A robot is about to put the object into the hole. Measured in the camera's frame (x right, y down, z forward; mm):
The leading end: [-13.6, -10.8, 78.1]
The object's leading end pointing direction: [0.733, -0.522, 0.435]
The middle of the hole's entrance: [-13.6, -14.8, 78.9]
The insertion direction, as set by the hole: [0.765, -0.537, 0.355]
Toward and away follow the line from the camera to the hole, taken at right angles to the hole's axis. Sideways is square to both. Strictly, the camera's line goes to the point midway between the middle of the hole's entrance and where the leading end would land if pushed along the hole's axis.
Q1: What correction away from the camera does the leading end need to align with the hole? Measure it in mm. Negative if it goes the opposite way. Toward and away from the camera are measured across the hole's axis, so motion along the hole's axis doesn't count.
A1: 0.7
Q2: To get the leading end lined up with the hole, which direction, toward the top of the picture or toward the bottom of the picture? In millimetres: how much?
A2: up, 3.2 mm
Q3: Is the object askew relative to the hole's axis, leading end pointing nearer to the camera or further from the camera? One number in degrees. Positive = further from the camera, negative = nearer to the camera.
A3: 5
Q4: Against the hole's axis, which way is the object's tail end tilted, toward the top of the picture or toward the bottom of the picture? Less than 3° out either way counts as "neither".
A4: neither
